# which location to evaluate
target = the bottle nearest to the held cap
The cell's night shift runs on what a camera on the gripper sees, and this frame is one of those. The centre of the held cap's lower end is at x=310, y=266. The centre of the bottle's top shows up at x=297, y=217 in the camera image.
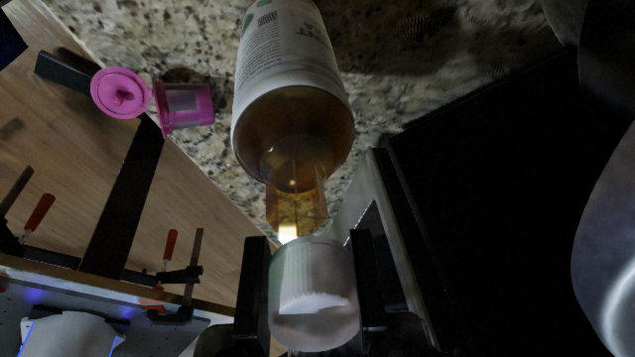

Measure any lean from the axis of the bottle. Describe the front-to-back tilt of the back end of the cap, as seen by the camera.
Leaning toward the camera

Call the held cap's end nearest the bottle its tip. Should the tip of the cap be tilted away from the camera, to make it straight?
No

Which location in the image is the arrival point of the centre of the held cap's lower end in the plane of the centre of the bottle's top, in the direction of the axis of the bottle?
x=305, y=215

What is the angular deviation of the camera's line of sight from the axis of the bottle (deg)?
49°

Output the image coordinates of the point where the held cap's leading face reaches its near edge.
x=308, y=235

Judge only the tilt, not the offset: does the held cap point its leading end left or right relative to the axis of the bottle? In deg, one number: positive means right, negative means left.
0

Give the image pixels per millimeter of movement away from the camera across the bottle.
1.6

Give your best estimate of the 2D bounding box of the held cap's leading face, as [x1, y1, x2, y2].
[268, 235, 351, 293]

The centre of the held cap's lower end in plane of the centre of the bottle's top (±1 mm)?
no

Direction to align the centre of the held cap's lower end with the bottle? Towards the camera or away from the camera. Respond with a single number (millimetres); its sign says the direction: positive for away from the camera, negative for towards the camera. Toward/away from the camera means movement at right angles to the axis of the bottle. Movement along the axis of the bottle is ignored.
0.8

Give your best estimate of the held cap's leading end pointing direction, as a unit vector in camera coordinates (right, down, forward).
[-0.10, -0.57, 0.82]
